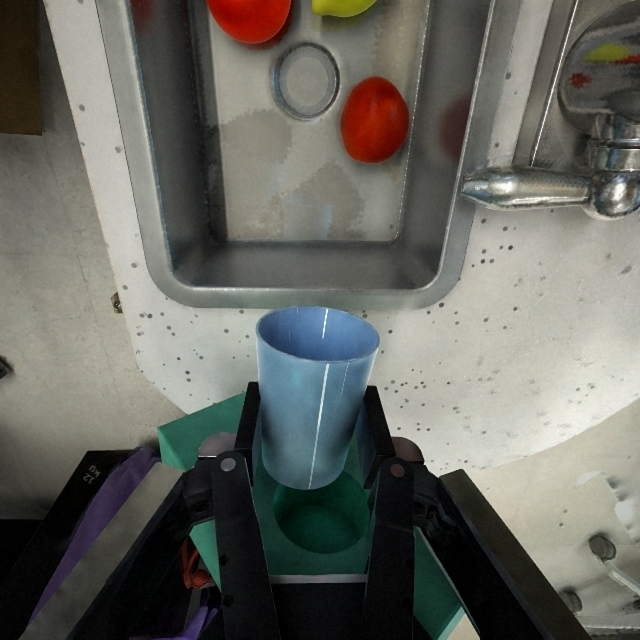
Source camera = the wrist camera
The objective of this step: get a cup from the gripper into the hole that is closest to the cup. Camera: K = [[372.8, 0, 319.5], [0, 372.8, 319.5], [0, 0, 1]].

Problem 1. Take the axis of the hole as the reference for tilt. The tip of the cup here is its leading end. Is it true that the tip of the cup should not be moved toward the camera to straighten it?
Yes
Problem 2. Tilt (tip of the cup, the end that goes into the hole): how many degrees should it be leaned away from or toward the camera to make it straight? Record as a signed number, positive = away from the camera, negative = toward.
4°
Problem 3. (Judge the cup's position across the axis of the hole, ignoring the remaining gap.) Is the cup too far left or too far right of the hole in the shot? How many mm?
Left, 11 mm
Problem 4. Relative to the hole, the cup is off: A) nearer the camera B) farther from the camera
B
